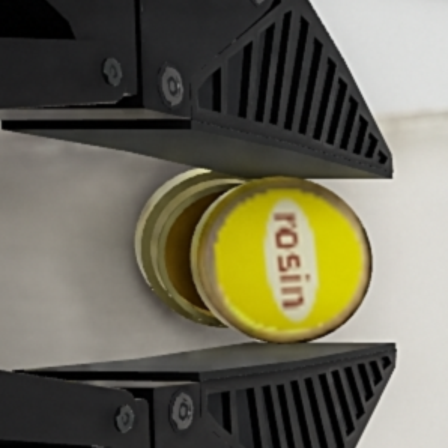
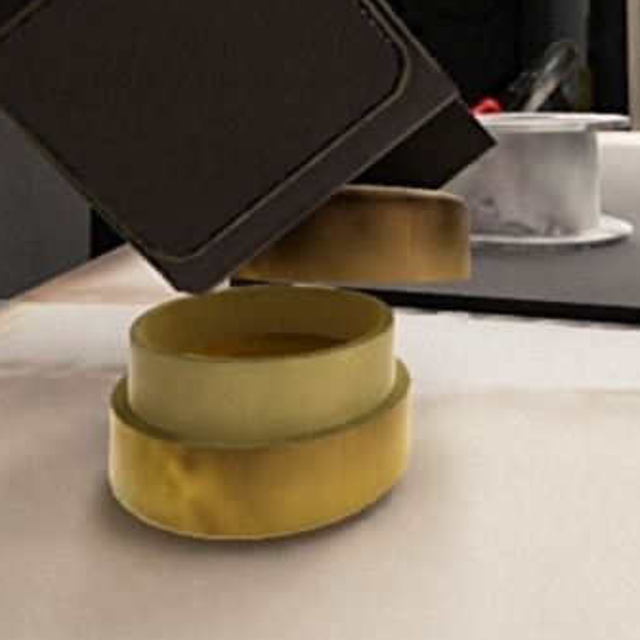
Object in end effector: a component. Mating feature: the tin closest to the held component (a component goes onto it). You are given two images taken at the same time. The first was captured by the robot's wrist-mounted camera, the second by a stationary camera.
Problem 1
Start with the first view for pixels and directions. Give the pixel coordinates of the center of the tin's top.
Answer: [237, 256]
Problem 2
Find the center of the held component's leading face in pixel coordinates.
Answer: [279, 261]
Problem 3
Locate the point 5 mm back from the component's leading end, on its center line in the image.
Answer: [286, 260]
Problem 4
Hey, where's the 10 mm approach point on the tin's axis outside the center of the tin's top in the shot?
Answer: [250, 266]
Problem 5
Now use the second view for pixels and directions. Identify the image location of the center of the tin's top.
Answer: [266, 315]
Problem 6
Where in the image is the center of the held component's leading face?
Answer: [323, 273]
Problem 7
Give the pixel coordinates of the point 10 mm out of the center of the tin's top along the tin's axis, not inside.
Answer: [267, 218]
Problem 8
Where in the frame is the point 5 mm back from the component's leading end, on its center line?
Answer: [325, 223]
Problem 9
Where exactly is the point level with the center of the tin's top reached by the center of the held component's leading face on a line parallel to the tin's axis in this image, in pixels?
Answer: [322, 320]
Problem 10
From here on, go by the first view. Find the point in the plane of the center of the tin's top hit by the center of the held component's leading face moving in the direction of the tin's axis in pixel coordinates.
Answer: [273, 256]
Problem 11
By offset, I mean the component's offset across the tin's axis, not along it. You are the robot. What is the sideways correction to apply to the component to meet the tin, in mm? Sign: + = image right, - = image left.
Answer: -6.2 mm
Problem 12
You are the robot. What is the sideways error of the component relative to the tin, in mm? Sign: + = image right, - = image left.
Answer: +6.2 mm
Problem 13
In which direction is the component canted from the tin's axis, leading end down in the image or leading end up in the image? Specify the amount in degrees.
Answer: down, 11.0 degrees
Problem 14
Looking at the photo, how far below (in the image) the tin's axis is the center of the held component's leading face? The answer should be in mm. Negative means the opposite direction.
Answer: +0.8
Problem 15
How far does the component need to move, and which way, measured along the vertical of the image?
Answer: 0.8 mm toward the top
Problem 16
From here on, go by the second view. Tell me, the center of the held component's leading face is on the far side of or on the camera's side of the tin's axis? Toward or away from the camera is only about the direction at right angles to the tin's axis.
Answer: camera's side
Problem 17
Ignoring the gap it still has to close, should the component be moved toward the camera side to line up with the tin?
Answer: No
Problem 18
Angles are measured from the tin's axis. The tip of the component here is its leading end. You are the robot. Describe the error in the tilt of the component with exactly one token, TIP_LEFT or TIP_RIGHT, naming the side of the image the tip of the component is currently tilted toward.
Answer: TIP_LEFT
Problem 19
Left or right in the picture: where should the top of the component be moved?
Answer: Left
